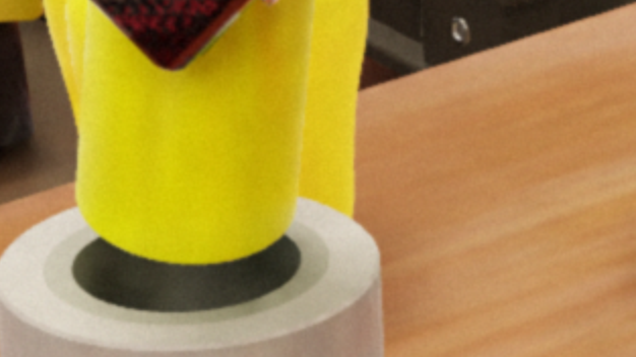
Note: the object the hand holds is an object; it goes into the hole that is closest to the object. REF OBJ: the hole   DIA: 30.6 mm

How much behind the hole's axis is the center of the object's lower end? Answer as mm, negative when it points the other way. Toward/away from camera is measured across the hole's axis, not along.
3.2

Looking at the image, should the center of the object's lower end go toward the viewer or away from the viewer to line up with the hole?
Toward

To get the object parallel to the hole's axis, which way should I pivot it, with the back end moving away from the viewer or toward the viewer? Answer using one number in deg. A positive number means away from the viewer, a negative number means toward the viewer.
11

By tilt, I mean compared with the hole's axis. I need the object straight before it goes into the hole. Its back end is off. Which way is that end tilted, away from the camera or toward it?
Toward the camera.

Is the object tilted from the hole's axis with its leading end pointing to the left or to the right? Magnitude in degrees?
Left, 6°

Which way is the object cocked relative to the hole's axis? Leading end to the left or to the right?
Left
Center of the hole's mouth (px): [186, 263]
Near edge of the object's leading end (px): [187, 266]
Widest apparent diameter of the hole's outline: 230 px
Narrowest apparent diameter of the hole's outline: 96 px
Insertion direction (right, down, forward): [0.06, 0.93, 0.38]
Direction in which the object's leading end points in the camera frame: [-0.05, 0.83, 0.55]
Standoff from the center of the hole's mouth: 7.6 mm
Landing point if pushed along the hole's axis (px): [189, 252]
